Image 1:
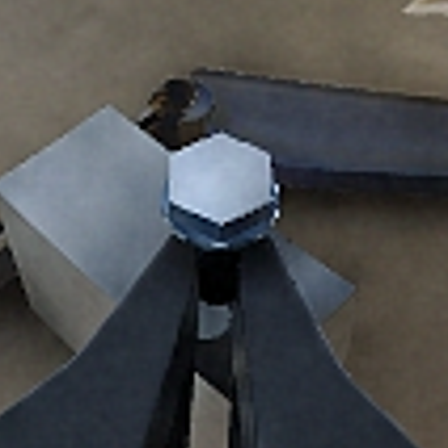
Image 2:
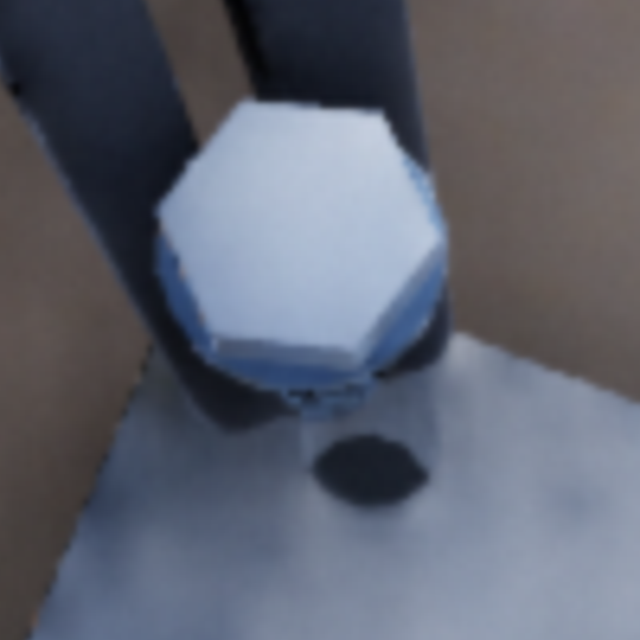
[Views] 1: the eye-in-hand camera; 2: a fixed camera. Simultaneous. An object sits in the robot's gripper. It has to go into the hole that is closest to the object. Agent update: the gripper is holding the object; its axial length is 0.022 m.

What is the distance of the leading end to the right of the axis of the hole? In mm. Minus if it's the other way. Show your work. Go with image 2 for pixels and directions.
Leading end at (318, 361), hole at (371, 439)
Gap along the axis ≈ 11.1 mm
Pushed straight in, it lands at (317, 419)
Its miss has a component of 53.8 px to the left
Scale that way ≈ 20.87 px/mm
Offset = 53.8 / 20.87 = 2.6 mm
Answer: -2.6

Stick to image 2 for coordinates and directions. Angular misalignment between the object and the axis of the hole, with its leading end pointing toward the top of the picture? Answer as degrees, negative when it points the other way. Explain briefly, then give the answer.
Leading end at (318, 361)
20 mm back along its center line: (299, 235)
If it were straight, that would be at (321, 238)
The difference has a component of 3.9 px toward the top of the picture
At about 23.53 px/mm, that's 3.9 / 23.53 = 0.2 mm
Its back end leans asin(0.2 / 20) = 1° that way, so its leading end points toward the bottom of the picture
Answer: -1

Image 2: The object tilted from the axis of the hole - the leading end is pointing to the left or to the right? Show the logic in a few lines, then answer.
Leading end at (318, 361)
20 mm back along its center line: (299, 235)
If it were straight, that would be at (321, 238)
The difference has a component of 22.3 px to the left
At about 24.49 px/mm, that's 22.3 / 24.49 = 0.9 mm
Its back end leans asin(0.9 / 20) = 3° that way, so its leading end points to the right
Answer: right
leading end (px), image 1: (217, 284)
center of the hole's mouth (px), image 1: (204, 316)
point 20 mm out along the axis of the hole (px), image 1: (197, 229)
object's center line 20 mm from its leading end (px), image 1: (220, 186)
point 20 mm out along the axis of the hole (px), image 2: (379, 331)
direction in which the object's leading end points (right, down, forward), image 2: [0.05, 0.33, 0.94]
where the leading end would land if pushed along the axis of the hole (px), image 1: (220, 329)

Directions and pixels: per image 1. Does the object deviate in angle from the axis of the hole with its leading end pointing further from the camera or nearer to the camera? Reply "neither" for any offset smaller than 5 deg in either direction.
neither

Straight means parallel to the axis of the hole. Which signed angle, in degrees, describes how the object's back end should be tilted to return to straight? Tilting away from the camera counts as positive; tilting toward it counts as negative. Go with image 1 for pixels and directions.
+2°
